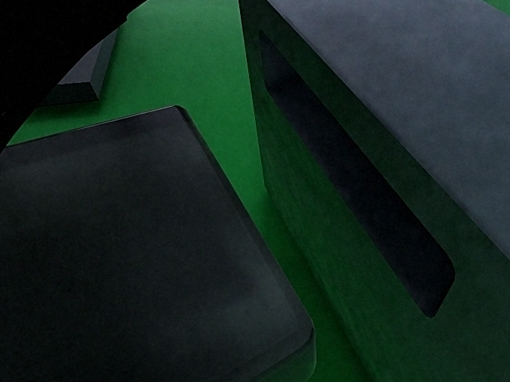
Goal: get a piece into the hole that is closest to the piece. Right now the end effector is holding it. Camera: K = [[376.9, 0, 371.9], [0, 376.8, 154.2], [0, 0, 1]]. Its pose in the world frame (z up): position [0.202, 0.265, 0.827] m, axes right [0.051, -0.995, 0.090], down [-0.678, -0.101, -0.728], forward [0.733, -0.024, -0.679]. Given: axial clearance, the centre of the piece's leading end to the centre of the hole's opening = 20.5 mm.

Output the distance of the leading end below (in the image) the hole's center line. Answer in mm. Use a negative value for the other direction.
7

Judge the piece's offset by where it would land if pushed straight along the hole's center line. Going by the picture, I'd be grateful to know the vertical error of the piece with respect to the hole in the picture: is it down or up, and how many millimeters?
Down, 7 mm

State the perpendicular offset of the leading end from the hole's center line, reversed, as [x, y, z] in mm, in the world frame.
[-4.3, -3.1, 15.9]

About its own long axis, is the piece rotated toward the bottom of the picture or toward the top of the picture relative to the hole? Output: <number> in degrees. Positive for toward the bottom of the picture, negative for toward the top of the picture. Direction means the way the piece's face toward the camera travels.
-5

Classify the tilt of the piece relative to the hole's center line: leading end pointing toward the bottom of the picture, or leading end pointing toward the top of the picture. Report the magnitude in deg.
1° up

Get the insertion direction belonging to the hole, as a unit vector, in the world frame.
[0.58, -0.81, 0.00]

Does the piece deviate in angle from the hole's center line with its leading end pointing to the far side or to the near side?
Far side

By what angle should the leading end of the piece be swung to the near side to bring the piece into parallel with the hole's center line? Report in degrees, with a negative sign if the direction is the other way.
3

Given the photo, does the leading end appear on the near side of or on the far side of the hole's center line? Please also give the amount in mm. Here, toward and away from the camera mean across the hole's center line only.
15 mm to the far side

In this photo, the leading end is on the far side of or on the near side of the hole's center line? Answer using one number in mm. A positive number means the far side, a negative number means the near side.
15
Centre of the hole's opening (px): (328, 146)
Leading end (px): (239, 209)
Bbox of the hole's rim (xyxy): [257, 24, 460, 324]
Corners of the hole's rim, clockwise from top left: (257, 24), (460, 270), (430, 324), (264, 87)
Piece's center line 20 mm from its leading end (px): (146, 247)
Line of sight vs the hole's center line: 69°
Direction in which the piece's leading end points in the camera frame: [0.81, -0.33, 0.49]
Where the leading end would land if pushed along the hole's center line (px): (317, 179)
